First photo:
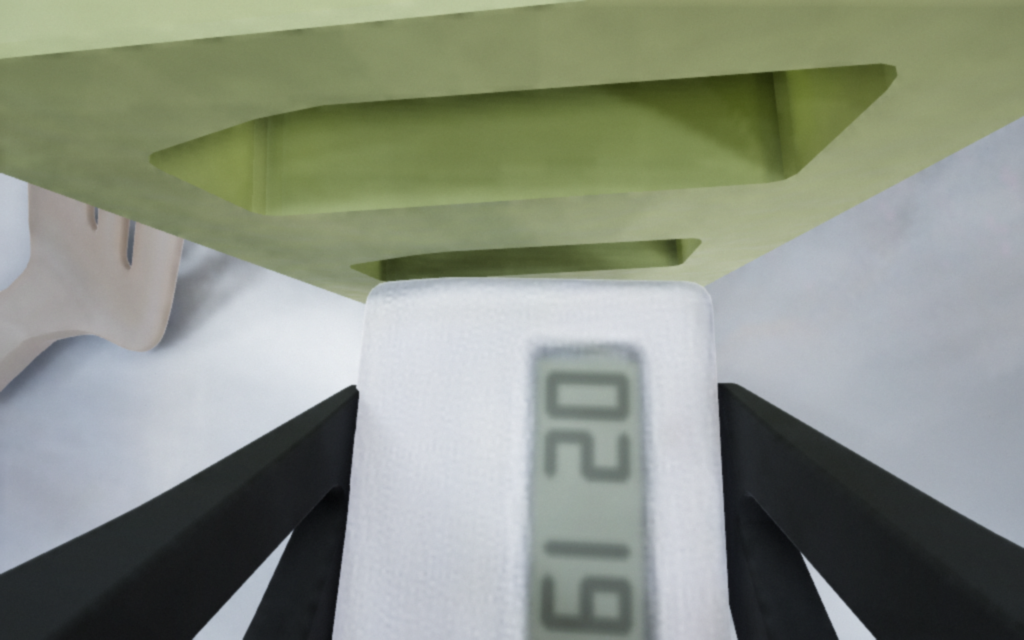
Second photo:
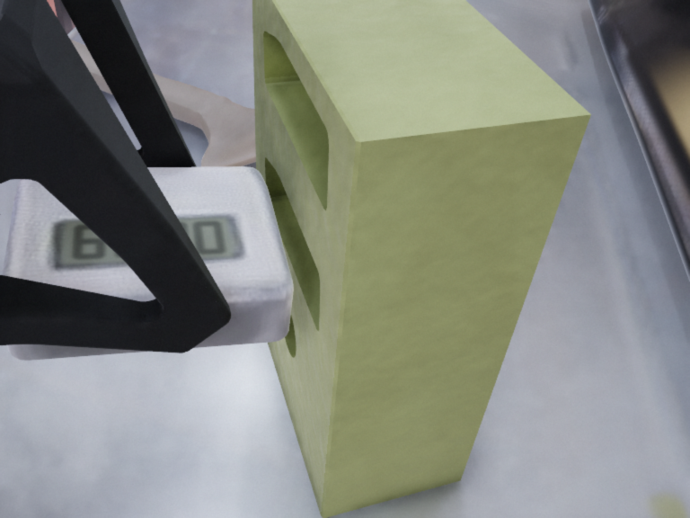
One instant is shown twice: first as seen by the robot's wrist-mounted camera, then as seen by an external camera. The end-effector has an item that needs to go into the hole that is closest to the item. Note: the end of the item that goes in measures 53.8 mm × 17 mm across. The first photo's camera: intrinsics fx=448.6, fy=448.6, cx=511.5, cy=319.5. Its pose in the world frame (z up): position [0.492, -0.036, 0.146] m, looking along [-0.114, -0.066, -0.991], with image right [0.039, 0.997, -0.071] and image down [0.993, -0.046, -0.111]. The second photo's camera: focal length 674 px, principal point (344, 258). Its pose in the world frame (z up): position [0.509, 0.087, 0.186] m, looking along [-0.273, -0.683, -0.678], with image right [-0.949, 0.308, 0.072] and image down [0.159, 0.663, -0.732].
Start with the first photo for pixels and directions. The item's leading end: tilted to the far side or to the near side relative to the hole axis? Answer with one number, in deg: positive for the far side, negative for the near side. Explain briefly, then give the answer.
Leading end at (535, 288)
30 mm back along its center line: (530, 483)
If it were straight, that would be at (543, 479)
The difference has a component of 4.2 px to the near side
At about 1.62 px/mm, that's 4.2 / 1.62 = 2.6 mm
Its rear end leans asin(2.6 / 30) = 5° that way, so its leading end points to the far side
Answer: 5
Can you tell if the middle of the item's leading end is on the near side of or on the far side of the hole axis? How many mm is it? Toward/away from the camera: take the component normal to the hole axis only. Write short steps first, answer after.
The first photo: leading end at (535, 288), hole at (522, 262)
The second photo: leading end at (274, 239), hole at (289, 231)
Let g be the gap along the axis, d the offset away from the first photo's camera, and s the offset to the right in the first photo
s ≈ 1.9 mm
In the first photo it looks 4.3 mm out along the axis: 0.97 g + 0.24 d = 4.3
In the second photo it looks 1.6 mm across the axis (down is positive): 0.73 d + 0.68 s = 1.6
Solving: g = 4.3 mm, d = 0.4 mm
Answer: Far side, 0.4 mm
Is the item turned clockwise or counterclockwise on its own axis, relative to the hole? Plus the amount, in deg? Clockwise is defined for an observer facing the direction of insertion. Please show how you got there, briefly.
Across its leading end, its midline runs from (380, 286) to (699, 291)
Matched to the hole, that would run from (380, 286) to (699, 290)
So it's rolled about 0°
Answer: 0°
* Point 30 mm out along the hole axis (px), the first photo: (530, 452)
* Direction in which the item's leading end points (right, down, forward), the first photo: [0.04, -0.98, 0.20]
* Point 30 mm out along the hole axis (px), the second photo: (168, 249)
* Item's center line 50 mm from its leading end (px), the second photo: (59, 248)
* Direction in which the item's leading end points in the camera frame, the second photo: [0.96, -0.05, 0.28]
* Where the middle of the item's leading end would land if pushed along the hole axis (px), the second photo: (291, 237)
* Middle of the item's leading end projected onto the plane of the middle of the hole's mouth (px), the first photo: (534, 262)
